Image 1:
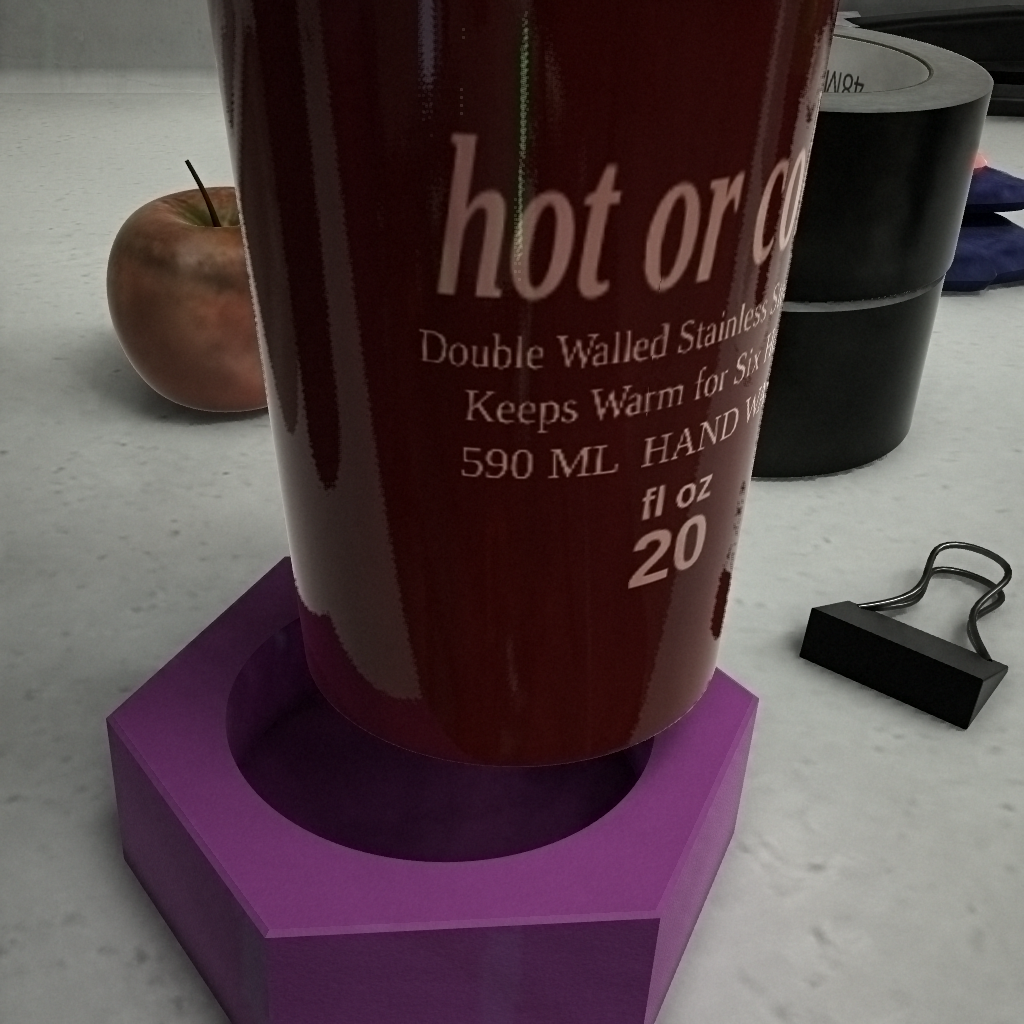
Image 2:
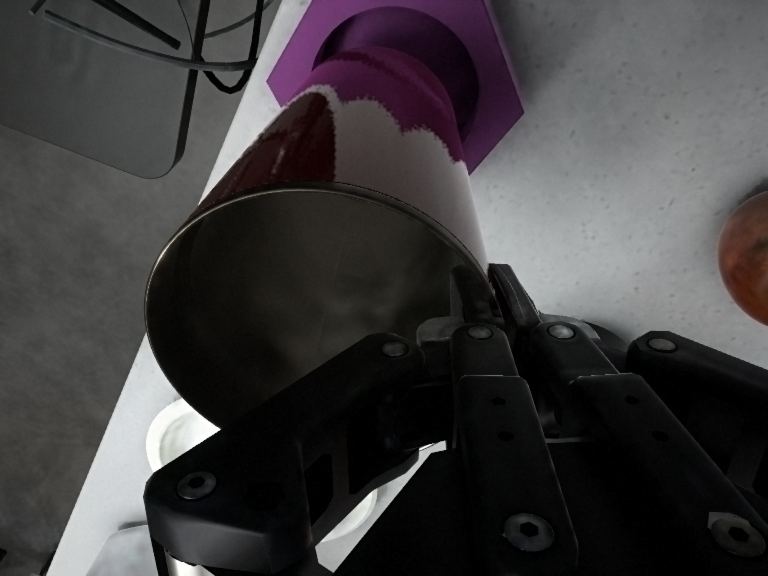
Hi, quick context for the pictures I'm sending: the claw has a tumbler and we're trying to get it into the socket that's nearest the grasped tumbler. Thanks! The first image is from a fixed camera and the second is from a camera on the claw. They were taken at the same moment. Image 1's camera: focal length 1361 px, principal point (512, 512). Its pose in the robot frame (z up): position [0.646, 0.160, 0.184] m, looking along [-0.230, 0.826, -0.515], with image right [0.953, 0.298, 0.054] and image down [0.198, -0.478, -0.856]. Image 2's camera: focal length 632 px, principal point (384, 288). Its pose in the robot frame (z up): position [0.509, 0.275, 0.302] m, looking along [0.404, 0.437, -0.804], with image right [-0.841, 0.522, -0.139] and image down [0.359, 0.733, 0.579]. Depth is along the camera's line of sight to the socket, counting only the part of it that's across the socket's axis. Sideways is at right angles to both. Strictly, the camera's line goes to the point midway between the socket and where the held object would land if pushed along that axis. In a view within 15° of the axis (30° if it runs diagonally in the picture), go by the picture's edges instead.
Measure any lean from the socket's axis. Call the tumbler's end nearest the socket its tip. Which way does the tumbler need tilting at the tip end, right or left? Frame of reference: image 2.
Right

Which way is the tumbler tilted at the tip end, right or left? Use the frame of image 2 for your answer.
Left

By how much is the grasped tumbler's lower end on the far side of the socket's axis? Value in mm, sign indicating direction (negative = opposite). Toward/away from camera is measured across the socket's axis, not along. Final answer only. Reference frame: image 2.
11.0

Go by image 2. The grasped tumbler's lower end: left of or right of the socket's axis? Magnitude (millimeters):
left, 2.7 mm

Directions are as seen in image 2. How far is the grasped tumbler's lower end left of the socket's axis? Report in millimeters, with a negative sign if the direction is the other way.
2.7
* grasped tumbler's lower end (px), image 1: (511, 640)
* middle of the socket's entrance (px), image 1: (442, 705)
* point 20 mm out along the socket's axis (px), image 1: (445, 611)
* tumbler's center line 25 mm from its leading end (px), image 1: (513, 510)
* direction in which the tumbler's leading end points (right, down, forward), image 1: [-0.01, 0.88, 0.47]
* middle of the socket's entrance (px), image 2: (393, 97)
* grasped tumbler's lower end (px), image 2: (374, 129)
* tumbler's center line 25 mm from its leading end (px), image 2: (368, 153)
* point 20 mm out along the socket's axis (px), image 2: (386, 113)
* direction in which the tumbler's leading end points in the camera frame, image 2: [0.08, -0.58, 0.81]
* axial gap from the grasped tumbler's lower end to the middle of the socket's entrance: 13.5 mm
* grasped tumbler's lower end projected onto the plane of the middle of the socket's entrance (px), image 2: (378, 117)
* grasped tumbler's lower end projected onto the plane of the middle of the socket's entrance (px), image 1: (507, 703)

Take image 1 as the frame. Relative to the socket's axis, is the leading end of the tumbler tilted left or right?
right

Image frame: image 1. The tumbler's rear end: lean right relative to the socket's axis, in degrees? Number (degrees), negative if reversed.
-2
